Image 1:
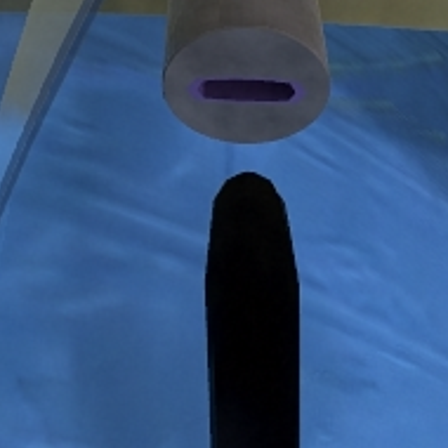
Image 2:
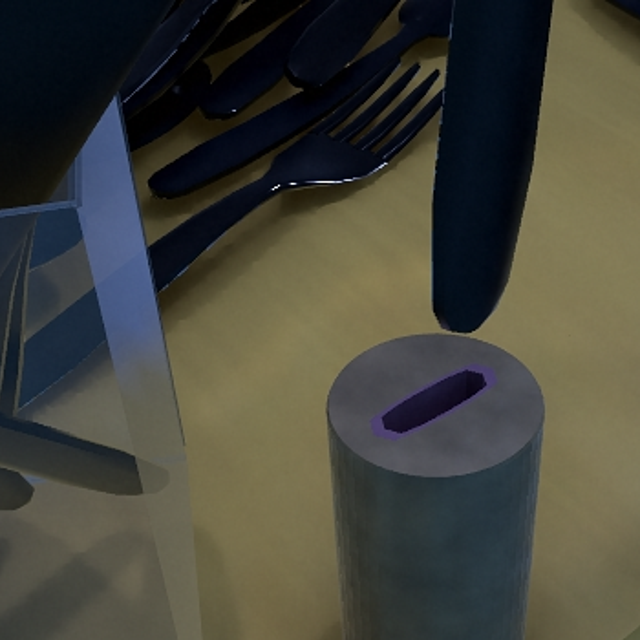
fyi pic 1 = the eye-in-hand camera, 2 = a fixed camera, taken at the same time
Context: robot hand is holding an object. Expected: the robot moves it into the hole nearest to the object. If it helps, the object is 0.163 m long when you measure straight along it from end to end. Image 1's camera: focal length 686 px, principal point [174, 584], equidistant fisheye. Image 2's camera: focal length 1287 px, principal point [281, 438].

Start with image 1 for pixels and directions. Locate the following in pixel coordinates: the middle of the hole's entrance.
[246, 90]

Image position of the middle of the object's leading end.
[249, 176]

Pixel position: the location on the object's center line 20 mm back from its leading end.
[249, 281]

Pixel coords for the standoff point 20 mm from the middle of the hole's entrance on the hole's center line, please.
[249, 174]

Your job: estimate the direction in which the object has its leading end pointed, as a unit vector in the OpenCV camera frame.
[0.04, -1.00, 0.06]

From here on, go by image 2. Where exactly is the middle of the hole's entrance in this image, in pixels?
[434, 400]

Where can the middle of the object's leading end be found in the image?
[467, 324]

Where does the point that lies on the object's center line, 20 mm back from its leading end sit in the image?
[480, 183]

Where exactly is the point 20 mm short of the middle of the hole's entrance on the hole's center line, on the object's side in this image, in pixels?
[435, 274]

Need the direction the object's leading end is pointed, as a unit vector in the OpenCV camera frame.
[0.04, 0.68, 0.73]

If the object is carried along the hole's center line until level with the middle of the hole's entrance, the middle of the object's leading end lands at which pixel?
[464, 422]

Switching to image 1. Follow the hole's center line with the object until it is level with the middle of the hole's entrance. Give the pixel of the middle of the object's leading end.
[247, 112]

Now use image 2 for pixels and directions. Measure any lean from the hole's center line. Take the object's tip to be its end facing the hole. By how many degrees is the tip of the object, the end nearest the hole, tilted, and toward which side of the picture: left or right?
2° to the left

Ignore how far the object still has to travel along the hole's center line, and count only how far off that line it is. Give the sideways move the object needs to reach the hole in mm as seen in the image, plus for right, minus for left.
-3.8 mm

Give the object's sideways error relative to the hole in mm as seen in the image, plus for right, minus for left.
+3.8 mm

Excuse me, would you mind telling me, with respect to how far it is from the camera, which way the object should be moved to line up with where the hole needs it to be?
Farther from the camera

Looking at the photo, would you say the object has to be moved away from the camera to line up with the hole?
Yes

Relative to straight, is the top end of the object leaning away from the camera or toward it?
It leans 3 degrees toward the camera.

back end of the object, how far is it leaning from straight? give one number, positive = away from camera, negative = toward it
-3°

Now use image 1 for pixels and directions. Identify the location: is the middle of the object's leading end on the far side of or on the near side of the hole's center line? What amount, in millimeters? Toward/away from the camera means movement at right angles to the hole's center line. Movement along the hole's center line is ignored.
5.5 mm to the far side

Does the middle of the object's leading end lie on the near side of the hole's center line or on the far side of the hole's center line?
Far side
